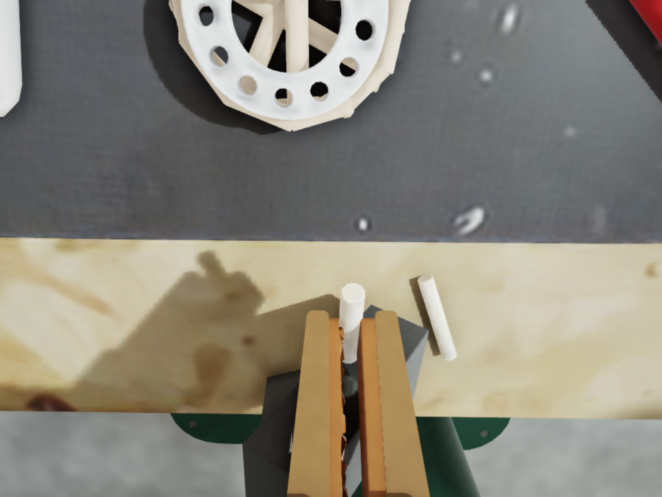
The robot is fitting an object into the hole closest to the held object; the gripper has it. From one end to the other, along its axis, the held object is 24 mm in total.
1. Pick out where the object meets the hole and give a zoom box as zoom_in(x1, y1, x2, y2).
zoom_in(230, 220, 460, 450)
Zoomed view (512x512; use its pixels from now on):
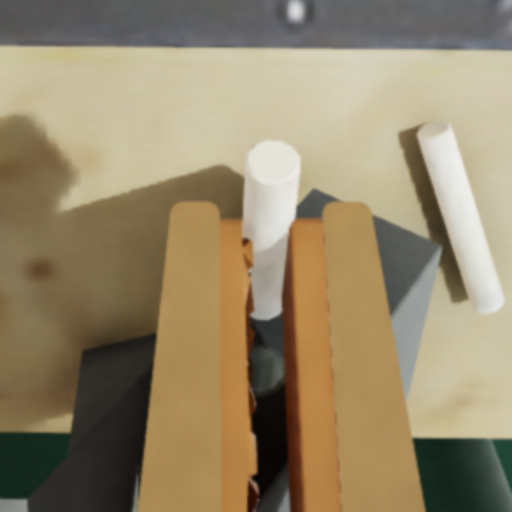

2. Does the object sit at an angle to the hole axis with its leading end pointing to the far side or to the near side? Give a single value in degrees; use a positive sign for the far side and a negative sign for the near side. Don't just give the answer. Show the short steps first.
If it were straight, the object would be seen about 44° from end-on
It's seen about 29° from end-on
Its tail end leans 44 - 29 = 15° to the near side, so its leading end points to the far side
Answer: +15

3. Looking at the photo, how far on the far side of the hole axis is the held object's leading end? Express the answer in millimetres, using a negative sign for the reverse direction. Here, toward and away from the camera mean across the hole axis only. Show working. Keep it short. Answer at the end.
Leading end at (262, 300), hole at (252, 368)
Gap along the axis ≈ 7.0 mm
Pushed straight in, it lands at (257, 348)
Its miss has a component of 20.9 px to the far side
Scale that way ≈ 7.54 px/mm
Offset = 20.9 / 7.54 = 2.8 mm
Answer: +2.8

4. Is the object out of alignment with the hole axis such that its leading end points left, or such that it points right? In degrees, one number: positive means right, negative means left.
+1

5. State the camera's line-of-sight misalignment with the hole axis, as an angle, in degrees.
41

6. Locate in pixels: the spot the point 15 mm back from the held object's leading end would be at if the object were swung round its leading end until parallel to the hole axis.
(275, 185)
